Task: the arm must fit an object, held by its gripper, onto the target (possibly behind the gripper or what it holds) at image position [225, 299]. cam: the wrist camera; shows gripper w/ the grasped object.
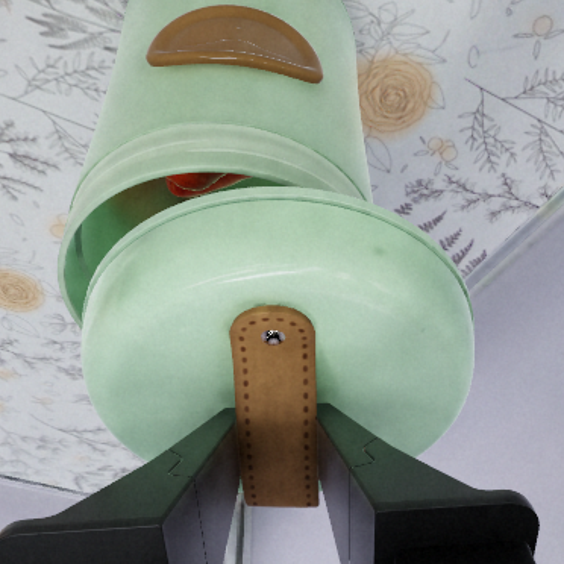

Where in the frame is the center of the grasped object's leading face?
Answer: [283, 342]
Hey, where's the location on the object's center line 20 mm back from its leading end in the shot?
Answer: [282, 396]
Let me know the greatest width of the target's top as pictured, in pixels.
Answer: 326
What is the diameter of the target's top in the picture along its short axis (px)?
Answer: 224
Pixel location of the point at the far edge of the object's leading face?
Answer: [274, 444]
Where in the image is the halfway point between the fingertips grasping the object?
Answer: [283, 415]
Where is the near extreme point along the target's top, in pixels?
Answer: [223, 165]
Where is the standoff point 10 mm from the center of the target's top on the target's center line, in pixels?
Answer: [223, 322]
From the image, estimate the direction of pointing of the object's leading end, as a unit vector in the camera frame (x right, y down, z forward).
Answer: [-0.05, -0.77, 0.64]
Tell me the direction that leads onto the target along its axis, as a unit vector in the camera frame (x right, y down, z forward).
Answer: [-0.06, -0.78, 0.62]
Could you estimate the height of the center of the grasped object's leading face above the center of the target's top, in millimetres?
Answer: 27
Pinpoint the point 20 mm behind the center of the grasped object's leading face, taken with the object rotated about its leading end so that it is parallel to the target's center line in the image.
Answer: [283, 397]
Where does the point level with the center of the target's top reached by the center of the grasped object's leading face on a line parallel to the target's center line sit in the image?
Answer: [282, 279]
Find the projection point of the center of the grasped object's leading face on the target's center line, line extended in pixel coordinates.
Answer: [220, 362]
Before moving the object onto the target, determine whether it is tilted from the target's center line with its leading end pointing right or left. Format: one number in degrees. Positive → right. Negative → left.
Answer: 0
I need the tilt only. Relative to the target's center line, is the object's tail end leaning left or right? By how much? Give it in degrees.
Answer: 0°
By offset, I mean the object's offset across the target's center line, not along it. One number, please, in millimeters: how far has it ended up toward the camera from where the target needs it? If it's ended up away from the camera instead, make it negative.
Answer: +11 mm
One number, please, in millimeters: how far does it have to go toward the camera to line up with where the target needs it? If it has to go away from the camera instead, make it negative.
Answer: -11 mm
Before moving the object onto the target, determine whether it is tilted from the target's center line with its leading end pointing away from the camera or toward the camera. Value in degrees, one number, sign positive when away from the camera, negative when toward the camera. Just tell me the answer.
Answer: +1
